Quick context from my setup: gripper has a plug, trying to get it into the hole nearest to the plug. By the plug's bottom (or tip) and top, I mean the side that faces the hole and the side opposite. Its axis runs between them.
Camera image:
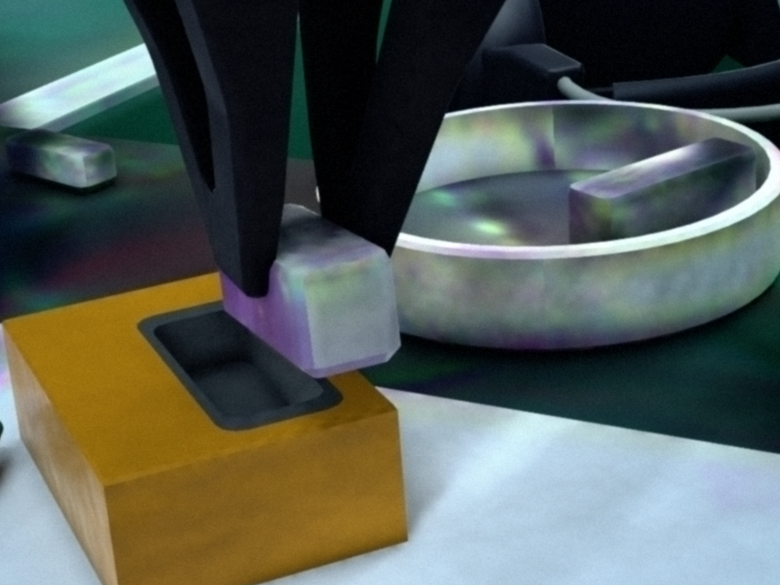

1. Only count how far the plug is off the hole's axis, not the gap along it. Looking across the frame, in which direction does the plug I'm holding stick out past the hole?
To the right.
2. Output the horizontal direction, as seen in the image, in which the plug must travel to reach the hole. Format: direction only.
left
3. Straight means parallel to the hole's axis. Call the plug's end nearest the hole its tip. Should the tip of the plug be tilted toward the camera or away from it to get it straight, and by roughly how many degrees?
Away from the camera, 6°
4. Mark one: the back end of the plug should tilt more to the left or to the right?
right
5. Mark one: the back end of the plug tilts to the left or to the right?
left
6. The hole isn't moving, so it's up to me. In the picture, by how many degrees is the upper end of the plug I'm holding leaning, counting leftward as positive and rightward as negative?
2°
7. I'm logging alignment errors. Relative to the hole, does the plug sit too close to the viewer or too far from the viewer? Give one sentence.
It sits too close to the viewer.
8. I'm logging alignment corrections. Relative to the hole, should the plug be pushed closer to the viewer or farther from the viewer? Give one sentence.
It should be pushed farther from the viewer.
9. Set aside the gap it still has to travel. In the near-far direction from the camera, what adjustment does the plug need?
Move it farther from the camera.
